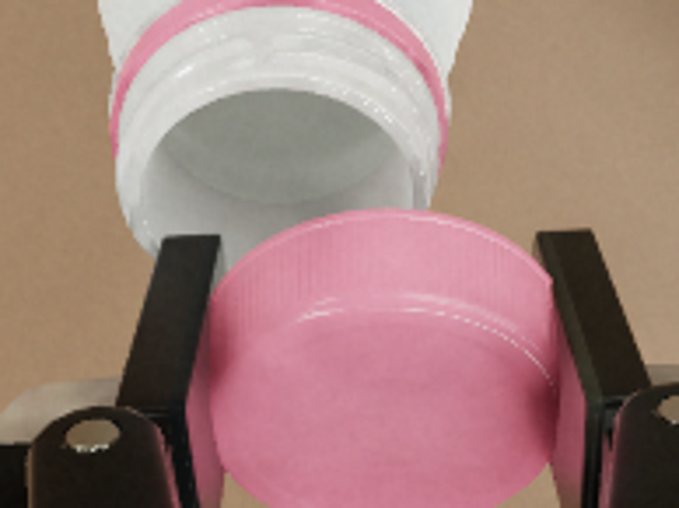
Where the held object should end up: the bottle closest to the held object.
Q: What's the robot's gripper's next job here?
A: Shift the held object 0.0116 m to the left and 0.0108 m toward the viewer. Then guide it straight on.
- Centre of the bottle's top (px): x=277, y=201
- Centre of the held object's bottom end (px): x=384, y=348
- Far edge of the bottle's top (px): x=283, y=312
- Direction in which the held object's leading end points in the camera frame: [-0.12, -0.71, 0.69]
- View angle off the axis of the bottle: 40°
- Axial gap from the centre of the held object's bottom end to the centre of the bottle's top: 0.0130 m
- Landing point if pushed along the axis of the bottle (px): x=378, y=269
